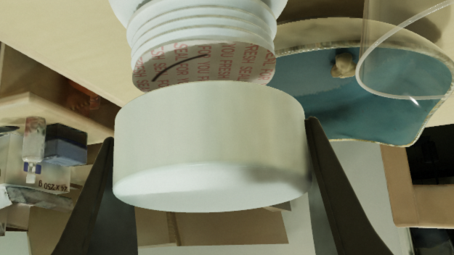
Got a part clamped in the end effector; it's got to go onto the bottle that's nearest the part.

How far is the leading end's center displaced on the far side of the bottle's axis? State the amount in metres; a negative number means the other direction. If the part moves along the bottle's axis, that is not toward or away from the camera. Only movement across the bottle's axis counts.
-0.0017
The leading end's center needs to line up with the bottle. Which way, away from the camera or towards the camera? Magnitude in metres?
away, 0.0017 m
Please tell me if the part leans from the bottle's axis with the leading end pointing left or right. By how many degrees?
0 degrees
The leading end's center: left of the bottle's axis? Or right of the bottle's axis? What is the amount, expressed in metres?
right, 0.0003 m
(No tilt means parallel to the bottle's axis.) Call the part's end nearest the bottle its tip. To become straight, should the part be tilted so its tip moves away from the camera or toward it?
It should be tilted so its tip moves toward the camera.
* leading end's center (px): (208, 124)
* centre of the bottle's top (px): (204, 77)
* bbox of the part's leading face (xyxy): [114, 79, 303, 153]
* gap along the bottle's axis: 0.0130 m
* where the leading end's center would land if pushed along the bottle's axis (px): (206, 74)
